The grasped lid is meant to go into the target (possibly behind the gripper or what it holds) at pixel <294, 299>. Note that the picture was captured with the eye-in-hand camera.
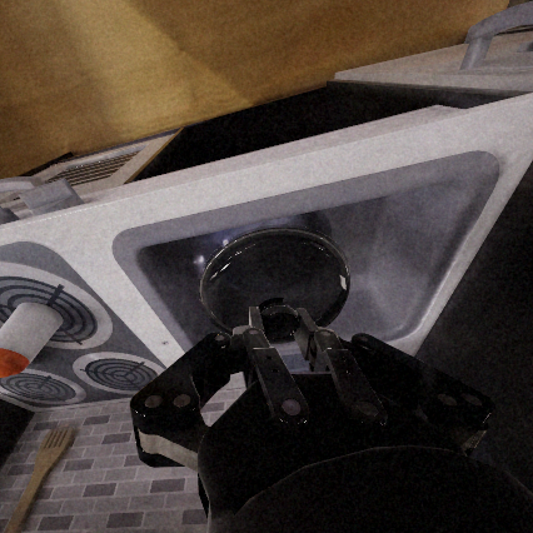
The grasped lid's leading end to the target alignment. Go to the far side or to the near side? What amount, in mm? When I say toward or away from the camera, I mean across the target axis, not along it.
23 mm to the far side
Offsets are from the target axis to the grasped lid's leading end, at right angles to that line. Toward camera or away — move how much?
23 mm away from the camera.
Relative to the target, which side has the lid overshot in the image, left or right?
Left
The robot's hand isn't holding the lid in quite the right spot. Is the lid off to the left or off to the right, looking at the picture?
It's off to the left.
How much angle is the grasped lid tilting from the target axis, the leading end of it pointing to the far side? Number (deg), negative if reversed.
-0.2
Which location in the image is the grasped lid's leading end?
(273,292)
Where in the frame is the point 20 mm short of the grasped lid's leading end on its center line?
(276,310)
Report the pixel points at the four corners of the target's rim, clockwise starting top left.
(129,250), (478,175), (404,332), (204,360)
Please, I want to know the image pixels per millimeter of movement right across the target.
1.1
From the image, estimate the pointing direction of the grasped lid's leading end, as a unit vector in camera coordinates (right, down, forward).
[-0.03, -0.71, 0.70]
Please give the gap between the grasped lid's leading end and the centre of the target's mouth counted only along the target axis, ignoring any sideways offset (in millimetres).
9
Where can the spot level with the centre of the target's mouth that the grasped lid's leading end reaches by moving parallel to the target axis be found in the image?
(271,285)
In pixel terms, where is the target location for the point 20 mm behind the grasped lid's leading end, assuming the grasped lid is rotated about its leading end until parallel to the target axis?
(276,310)
